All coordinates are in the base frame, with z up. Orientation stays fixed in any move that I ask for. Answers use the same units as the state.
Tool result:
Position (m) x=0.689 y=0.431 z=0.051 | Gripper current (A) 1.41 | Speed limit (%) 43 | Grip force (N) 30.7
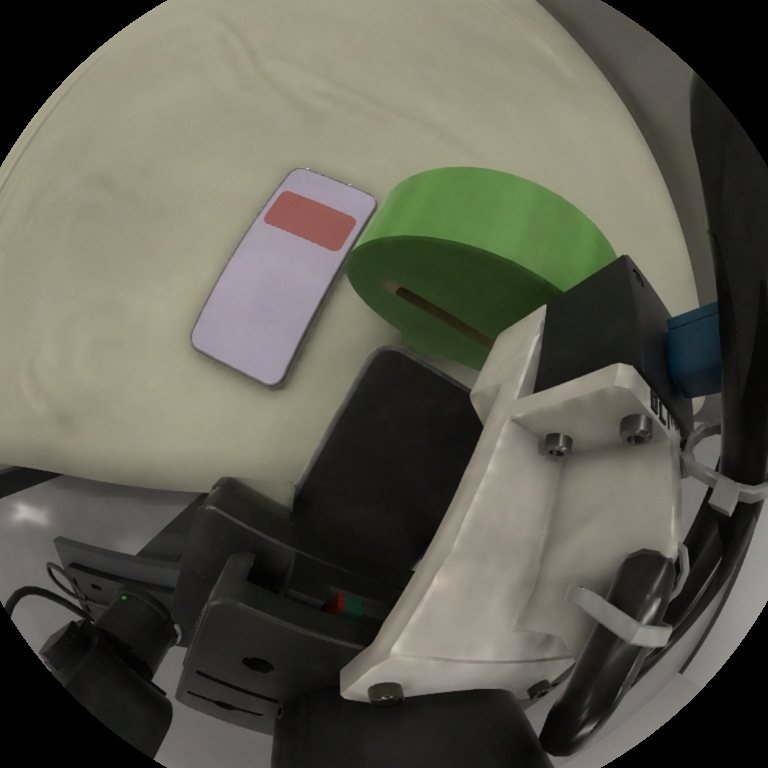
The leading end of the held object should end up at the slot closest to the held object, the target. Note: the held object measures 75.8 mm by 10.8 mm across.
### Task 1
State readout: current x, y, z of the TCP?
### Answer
x=0.689 y=0.431 z=0.051

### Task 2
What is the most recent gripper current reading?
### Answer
1.41 A
